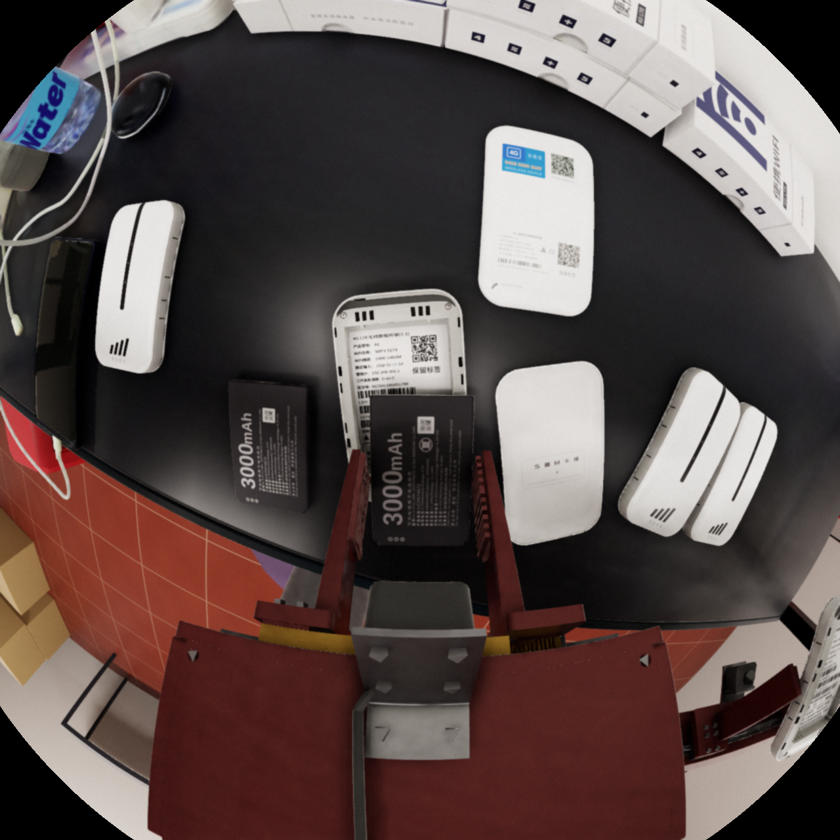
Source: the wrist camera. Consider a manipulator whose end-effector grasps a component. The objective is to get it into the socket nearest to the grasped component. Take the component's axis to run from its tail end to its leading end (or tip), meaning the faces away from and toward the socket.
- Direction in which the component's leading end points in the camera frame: [0.00, -0.12, 0.99]
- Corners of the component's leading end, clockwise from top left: (371,394), (472,395), (466,540), (374,539)
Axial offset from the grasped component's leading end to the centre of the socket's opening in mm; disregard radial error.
Unclear from nearly end-on: about 0 to 14 mm. A side view would help.
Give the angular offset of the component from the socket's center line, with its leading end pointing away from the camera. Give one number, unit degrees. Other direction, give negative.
7
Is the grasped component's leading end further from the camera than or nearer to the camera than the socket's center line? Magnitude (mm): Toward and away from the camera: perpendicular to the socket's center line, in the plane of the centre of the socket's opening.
Further, 32.3 mm
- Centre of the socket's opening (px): (402,402)
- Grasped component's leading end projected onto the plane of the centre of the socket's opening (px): (421,467)
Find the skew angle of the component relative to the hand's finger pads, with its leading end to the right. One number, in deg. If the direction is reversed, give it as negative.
-1
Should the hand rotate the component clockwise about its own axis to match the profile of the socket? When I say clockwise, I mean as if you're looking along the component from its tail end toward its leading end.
No
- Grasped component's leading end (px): (421,471)
